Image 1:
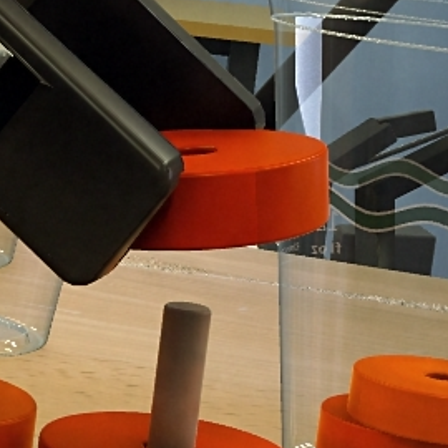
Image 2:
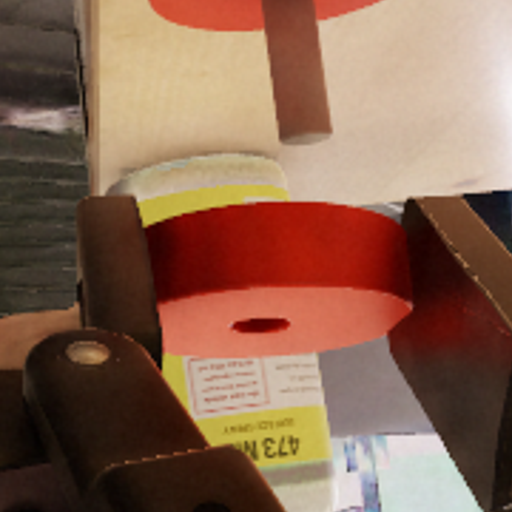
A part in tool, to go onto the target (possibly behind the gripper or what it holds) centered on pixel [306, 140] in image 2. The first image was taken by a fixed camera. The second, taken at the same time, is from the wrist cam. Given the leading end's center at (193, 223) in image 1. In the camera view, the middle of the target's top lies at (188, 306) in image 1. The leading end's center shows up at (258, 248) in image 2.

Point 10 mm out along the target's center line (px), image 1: (197, 236)
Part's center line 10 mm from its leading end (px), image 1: (191, 151)
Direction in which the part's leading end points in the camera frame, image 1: [0.05, 0.97, 0.23]
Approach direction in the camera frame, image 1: [-0.11, 0.97, 0.20]
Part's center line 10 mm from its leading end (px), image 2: (264, 324)
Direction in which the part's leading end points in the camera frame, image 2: [-0.03, -0.95, 0.30]
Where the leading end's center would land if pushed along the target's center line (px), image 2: (245, 148)
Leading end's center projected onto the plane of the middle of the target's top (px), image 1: (182, 316)
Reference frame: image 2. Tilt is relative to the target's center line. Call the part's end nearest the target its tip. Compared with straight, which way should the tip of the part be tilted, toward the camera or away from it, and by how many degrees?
Toward the camera, 9°
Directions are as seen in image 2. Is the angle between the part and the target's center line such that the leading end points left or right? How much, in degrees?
3° right
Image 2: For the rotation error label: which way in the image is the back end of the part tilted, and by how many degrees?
Left, 3°
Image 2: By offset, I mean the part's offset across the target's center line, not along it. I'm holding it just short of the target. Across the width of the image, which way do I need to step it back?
To the right.
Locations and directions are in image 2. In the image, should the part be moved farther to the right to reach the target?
Yes
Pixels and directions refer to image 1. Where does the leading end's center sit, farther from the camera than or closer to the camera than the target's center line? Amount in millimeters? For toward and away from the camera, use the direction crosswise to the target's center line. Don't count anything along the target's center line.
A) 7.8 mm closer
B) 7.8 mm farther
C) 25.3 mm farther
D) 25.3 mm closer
A
